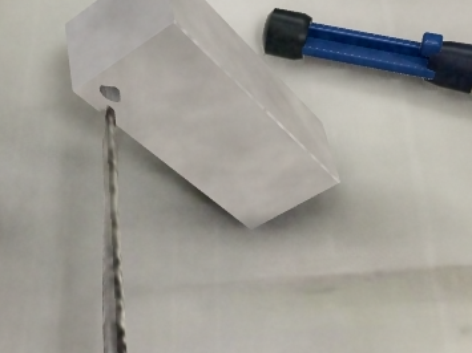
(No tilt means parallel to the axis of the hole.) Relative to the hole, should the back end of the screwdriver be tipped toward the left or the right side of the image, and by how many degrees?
Toward the right side, 5 degrees
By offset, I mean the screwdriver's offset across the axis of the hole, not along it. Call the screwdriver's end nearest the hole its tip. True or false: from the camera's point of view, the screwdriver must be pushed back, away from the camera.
True
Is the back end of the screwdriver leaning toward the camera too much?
Yes
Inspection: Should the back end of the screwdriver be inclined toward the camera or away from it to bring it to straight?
The back end should be inclined 2° away from the camera.
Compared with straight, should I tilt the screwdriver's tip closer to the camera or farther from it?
Closer to the camera.
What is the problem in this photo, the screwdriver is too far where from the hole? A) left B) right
A
